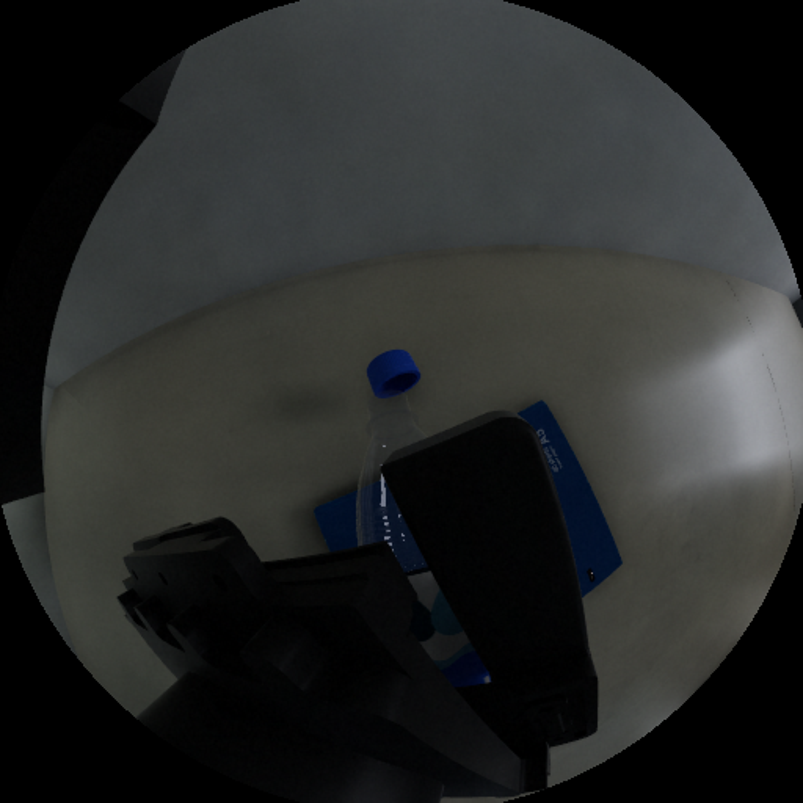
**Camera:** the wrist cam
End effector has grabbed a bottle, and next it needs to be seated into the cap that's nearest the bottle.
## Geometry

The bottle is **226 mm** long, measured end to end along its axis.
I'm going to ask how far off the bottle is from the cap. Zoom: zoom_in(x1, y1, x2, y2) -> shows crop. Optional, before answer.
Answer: zoom_in(270, 310, 430, 470)
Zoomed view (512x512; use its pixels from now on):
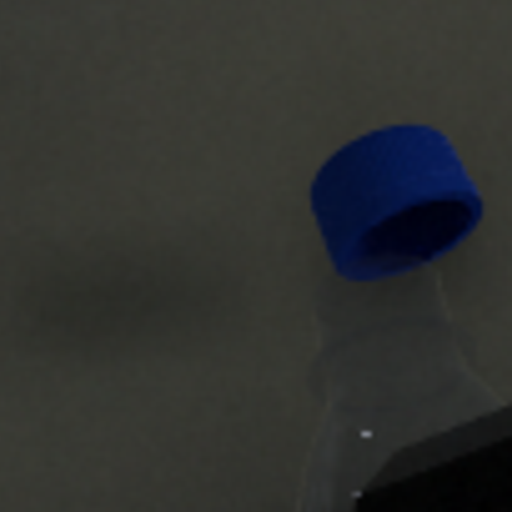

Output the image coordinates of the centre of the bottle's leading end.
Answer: (375, 293)

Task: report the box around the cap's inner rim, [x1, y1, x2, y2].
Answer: [347, 199, 471, 274]

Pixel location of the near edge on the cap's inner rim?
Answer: (400, 211)

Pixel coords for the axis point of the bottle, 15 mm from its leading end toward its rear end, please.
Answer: (391, 359)

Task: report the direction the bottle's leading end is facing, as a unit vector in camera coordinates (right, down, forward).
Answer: [-0.22, -0.81, 0.55]

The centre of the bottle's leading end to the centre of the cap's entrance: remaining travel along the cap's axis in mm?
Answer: 7.2 mm

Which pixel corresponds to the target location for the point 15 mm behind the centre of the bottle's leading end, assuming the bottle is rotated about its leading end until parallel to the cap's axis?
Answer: (405, 362)

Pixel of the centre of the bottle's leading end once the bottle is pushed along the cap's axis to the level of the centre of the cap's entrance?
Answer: (362, 262)

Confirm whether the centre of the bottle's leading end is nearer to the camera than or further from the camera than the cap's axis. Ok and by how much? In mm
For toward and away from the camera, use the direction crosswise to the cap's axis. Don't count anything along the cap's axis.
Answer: Unclear from this view: somewhere between 5.0 mm nearer and 5.0 mm further. I'd look again from closer, or from another side.

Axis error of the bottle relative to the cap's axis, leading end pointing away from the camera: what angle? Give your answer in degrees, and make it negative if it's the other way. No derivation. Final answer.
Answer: 13

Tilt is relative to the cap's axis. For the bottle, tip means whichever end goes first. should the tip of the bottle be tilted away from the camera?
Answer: no

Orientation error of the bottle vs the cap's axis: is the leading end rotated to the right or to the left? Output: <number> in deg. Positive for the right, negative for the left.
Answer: 8

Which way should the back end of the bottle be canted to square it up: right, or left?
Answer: It should be canted right.
